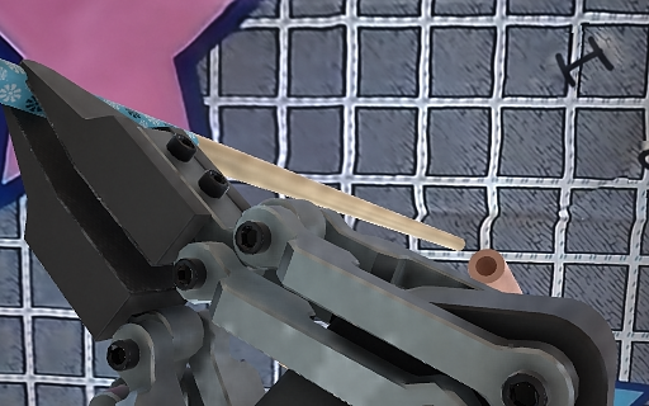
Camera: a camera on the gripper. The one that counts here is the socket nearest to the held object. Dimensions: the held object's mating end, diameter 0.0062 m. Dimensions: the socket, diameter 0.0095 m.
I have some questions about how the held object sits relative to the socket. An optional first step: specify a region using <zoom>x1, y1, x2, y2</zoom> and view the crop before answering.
<zoom>390, 170, 520, 300</zoom>
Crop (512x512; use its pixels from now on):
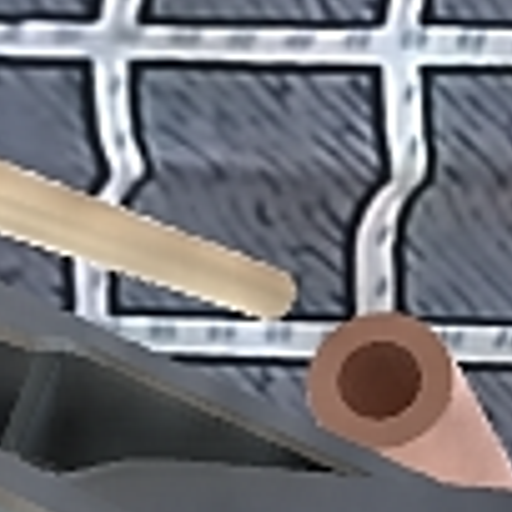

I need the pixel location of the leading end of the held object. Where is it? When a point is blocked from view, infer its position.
(275, 295)

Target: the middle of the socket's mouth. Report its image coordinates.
(379, 380)

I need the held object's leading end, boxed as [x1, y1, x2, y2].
[252, 270, 299, 321]

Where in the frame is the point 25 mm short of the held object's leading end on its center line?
(167, 256)

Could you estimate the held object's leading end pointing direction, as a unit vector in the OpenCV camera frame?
[0.60, 0.21, 0.77]

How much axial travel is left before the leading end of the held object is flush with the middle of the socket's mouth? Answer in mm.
18.6 mm

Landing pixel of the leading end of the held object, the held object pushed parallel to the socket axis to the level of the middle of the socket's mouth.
(314, 353)

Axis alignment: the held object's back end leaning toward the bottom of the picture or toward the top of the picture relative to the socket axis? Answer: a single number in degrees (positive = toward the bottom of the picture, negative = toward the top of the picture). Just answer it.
+10

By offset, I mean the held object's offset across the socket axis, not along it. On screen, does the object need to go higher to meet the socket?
No

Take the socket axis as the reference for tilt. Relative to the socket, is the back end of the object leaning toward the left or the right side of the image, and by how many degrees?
Toward the left side, 14 degrees

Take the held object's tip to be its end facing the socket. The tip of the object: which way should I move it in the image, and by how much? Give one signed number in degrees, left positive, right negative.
14°
